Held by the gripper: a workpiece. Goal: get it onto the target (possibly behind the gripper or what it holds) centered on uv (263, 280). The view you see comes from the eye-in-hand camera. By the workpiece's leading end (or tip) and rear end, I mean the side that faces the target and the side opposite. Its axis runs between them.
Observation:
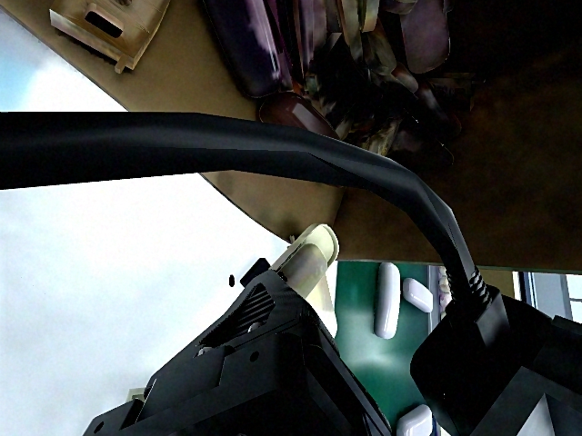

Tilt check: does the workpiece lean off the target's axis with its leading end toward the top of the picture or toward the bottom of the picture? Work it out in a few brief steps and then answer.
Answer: Leading end at [284, 282]
10 mm back along its center line: [293, 285]
If it were straight, that would be at [294, 284]
The difference has a component of 1.5 px toward the bottom of the picture
At about 1.58 px/mm, that's 1.5 / 1.58 = 0.9 mm
Its rear end leans asin(0.9 / 10) = 5° that way, so its leading end points toward the top of the picture
=> Up

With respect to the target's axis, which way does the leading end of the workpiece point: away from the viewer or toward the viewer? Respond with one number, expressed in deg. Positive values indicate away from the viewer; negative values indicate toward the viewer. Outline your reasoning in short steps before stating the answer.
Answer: If it were straight, the workpiece would be seen about 42° from end-on
It's seen about 38° from end-on
Its rear end leans 42 - 38 = 4° toward the viewer, so its leading end points away from the viewer
=> 4

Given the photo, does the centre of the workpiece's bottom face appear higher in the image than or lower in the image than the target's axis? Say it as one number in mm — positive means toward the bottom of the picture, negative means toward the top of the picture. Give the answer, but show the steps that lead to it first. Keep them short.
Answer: Leading end at [284, 282], target at [263, 280]
Gap along the axis ≈ 30.0 mm
Pushed straight on, it lands at [258, 279]
Its miss has a component of 0.9 px toward the top of the picture
Scale that way ≈ 1.32 px/mm
Offset = 0.9 / 1.32 = 0.7 mm
=> -0.7

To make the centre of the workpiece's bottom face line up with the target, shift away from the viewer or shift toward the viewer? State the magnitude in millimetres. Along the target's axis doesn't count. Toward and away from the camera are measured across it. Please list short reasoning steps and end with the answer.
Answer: Leading end at [284, 282], target at [263, 280]
Gap along the axis ≈ 30.0 mm
Pushed straight on, it lands at [258, 279]
Its miss has a component of 5.2 px toward the viewer
Scale that way ≈ 1.03 px/mm
Offset = 5.2 / 1.03 = 5.0 mm
=> Away, 5.0 mm

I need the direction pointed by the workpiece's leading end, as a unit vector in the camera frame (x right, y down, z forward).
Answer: [-0.61, 0.03, 0.80]

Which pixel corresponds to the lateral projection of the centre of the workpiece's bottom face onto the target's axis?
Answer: [289, 284]
